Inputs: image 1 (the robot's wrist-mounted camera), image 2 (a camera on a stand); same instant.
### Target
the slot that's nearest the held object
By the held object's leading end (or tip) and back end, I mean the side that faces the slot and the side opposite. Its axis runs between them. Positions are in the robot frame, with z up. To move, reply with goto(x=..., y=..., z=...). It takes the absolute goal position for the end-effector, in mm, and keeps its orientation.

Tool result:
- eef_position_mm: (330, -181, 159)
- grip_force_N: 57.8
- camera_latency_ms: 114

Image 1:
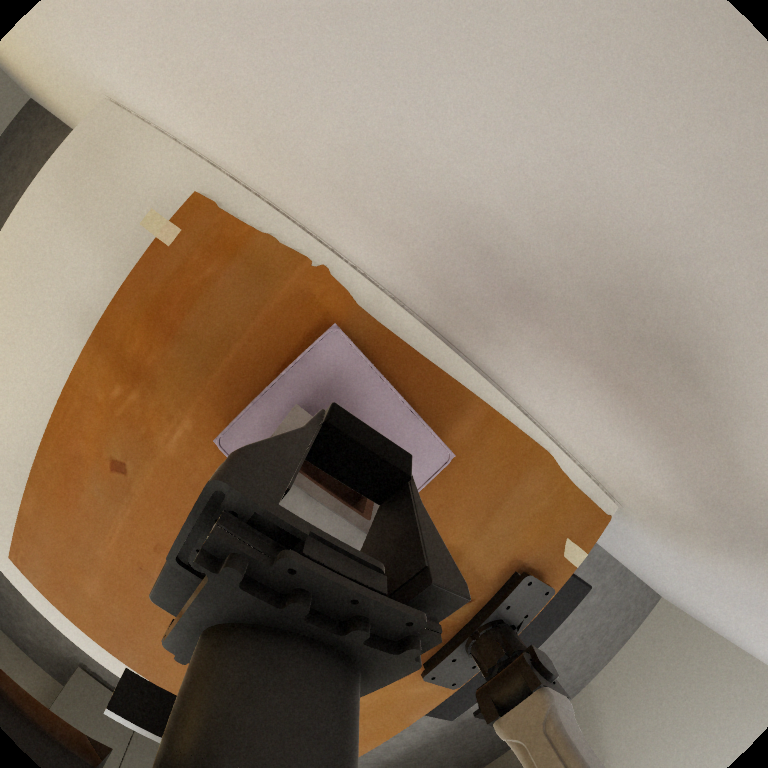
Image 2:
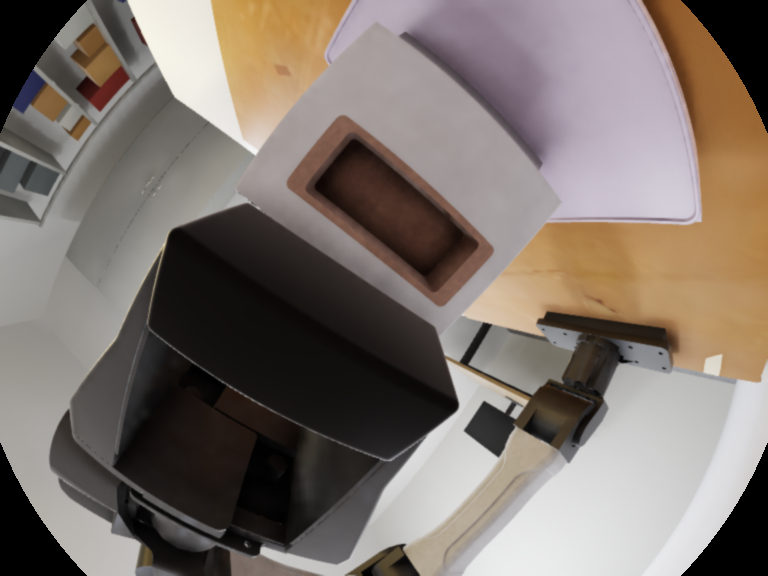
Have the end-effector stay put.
goto(x=330, y=-181, z=159)
